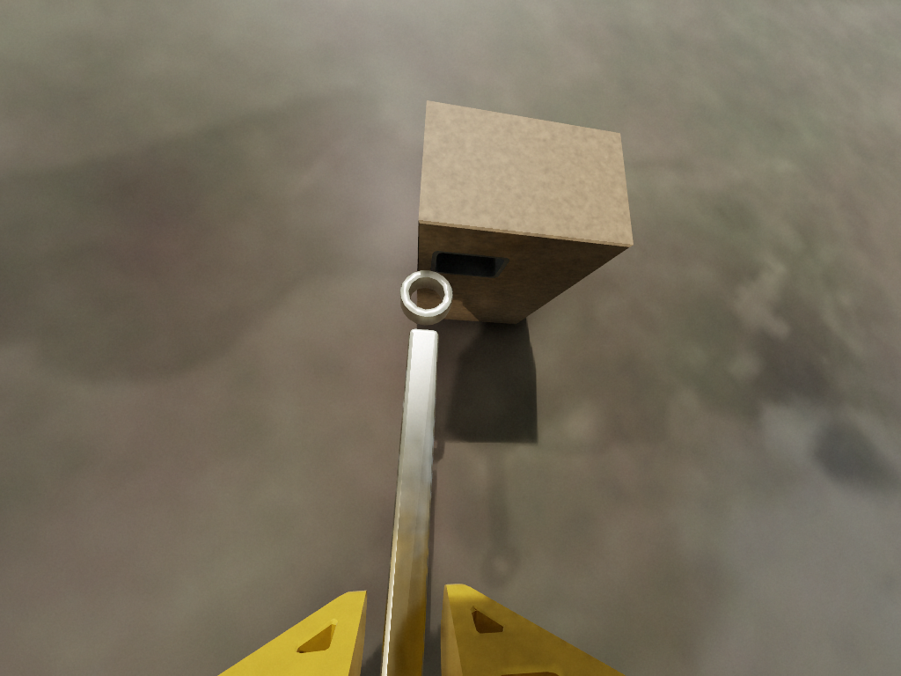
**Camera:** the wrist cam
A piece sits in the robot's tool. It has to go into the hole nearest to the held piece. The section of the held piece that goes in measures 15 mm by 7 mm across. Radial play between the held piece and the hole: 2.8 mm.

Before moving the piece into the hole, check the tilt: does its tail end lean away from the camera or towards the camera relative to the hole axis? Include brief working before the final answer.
If it were straight, the piece would be seen about 65° from end-on
It's seen about 59° from end-on
Its tail end leans 65 - 59 = 6° towards the camera, so its leading end points away from the camera
Answer: towards
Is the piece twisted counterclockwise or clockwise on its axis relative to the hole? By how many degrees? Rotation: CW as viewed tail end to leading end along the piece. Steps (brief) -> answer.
Across its leading end, its midline runs from [412, 273] to [442, 276]
Matched to the hole, that would run from [412, 273] to [442, 276]
So it's rolled about 0°
Answer: 0°
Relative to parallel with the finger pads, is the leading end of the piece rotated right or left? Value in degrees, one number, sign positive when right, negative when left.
0
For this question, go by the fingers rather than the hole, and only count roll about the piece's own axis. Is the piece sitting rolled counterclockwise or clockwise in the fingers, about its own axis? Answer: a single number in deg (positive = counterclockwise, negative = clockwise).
1
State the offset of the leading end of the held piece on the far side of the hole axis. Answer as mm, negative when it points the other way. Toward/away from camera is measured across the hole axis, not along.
-3.7
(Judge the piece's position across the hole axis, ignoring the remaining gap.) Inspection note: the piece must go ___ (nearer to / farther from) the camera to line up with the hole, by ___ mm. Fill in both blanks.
Farther from, 3.7 mm
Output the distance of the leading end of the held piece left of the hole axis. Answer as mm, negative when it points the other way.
12.2
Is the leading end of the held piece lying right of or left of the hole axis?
left
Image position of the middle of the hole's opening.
[468, 265]
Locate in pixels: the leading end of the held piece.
[427, 275]
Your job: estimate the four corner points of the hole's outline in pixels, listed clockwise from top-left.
[437, 252], [506, 259], [493, 277], [434, 271]
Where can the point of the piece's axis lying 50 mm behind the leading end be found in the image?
[415, 459]
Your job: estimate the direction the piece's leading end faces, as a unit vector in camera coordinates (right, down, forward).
[0.03, -0.95, 0.32]
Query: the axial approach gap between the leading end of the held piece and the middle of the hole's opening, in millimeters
5.6 mm
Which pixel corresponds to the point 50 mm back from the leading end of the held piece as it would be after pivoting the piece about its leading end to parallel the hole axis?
[417, 455]
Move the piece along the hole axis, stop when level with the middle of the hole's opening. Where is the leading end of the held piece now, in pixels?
[428, 258]
